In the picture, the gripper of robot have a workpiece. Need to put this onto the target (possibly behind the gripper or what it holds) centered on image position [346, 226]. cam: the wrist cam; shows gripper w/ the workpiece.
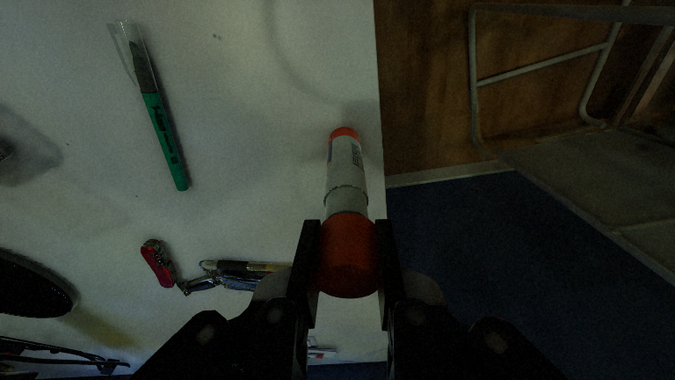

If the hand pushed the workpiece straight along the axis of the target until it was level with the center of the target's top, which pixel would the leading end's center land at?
(347, 214)
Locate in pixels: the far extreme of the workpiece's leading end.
(348, 250)
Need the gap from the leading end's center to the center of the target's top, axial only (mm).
12.1
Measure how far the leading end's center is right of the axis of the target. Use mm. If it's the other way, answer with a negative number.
+0.6
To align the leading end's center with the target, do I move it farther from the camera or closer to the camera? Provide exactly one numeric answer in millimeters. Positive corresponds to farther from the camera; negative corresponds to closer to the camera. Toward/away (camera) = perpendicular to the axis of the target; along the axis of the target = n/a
+8.8
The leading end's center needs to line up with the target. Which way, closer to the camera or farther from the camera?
farther
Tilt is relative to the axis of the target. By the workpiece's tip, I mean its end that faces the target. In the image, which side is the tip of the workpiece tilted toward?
Right
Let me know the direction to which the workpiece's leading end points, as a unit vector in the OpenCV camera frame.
[0.06, -0.65, 0.76]
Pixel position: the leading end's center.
(348, 233)
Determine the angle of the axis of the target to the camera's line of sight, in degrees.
48
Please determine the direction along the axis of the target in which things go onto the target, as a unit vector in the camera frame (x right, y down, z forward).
[0.01, -0.63, 0.78]
